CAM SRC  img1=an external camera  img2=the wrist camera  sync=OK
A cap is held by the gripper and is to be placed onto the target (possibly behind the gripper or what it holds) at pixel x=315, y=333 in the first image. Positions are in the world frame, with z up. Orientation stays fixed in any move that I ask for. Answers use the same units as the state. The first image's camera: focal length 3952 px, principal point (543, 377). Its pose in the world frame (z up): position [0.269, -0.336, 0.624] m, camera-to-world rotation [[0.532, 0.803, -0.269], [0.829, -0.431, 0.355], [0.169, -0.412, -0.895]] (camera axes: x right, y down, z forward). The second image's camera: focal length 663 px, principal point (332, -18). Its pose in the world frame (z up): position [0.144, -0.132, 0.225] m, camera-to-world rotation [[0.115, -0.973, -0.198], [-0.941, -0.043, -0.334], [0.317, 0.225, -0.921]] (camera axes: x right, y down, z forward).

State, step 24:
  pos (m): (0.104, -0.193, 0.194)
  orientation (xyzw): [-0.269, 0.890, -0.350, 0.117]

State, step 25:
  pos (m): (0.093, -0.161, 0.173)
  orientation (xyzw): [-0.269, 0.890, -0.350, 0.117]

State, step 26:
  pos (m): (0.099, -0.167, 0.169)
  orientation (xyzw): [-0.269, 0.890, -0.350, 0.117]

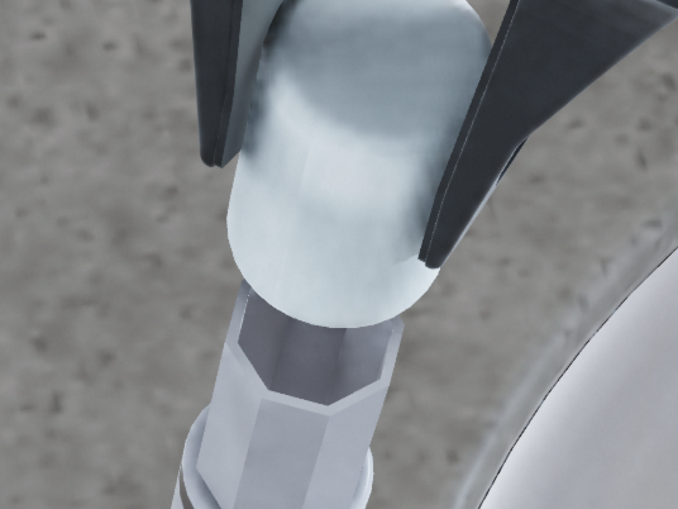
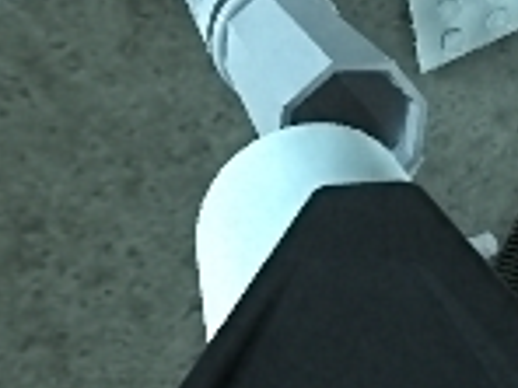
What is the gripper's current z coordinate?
0.169
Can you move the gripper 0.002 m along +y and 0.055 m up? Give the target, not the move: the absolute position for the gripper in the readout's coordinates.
(0.099, -0.165, 0.224)
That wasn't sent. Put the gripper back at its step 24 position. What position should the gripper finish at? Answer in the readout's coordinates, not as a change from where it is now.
(0.104, -0.193, 0.194)
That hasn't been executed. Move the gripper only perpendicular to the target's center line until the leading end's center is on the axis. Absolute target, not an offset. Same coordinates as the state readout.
(0.108, -0.175, 0.169)
